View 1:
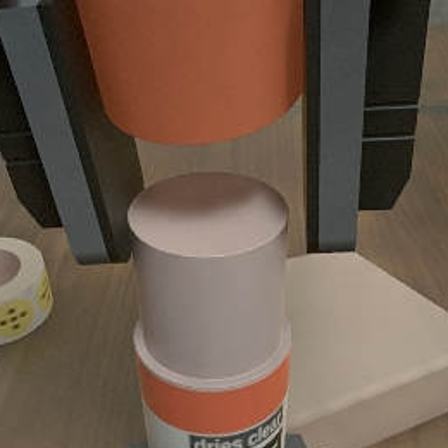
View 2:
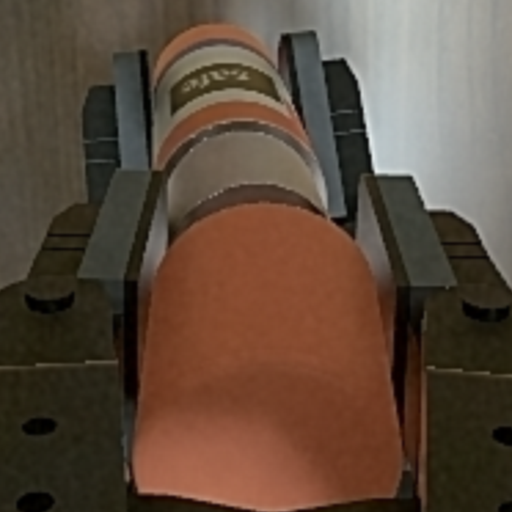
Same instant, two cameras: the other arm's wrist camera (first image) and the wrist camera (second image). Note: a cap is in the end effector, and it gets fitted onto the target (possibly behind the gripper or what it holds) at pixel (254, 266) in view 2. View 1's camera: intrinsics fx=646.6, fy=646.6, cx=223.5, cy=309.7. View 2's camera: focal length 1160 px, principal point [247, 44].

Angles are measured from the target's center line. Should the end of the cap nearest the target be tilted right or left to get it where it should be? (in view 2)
left
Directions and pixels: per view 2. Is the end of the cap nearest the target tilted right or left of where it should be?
right
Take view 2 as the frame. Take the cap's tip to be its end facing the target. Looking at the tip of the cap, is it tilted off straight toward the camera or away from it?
Toward
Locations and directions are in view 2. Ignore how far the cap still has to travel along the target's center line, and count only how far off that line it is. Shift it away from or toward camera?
Away
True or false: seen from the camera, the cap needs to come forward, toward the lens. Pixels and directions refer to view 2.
False
